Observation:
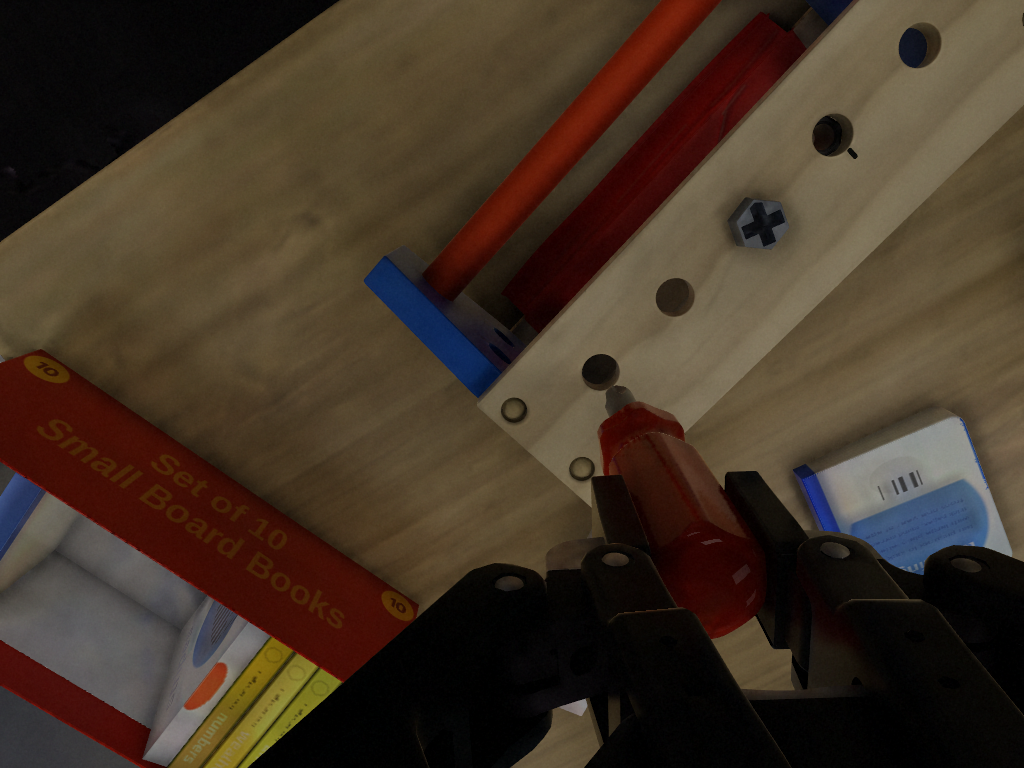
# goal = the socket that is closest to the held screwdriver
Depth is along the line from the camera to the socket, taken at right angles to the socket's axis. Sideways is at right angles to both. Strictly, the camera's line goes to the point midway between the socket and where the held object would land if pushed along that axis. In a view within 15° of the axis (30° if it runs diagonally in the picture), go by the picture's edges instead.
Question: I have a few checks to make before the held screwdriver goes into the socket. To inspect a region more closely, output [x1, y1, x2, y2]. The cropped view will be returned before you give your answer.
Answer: [580, 330, 680, 430]
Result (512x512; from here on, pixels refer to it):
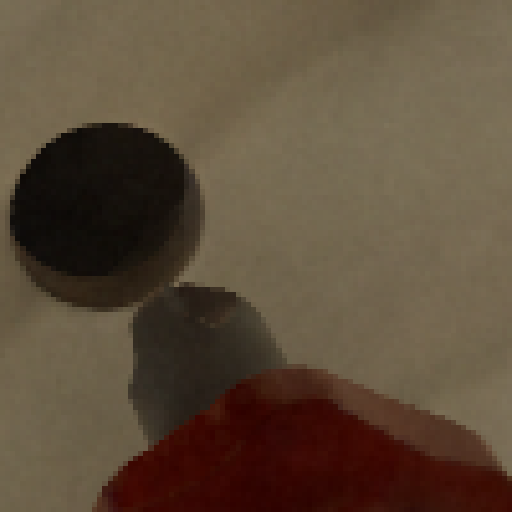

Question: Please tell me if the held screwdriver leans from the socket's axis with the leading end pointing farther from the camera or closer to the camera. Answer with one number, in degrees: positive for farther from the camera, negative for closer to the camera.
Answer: -0.9
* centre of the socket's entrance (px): [106, 217]
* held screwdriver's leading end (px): [173, 309]
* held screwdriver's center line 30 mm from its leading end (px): [239, 447]
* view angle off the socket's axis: 15.8°
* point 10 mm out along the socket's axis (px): [121, 250]
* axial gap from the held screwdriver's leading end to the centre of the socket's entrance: 27.6 mm
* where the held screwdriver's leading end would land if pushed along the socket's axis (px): [127, 212]
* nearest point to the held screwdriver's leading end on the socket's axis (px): [150, 315]
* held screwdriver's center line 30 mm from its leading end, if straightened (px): [236, 440]
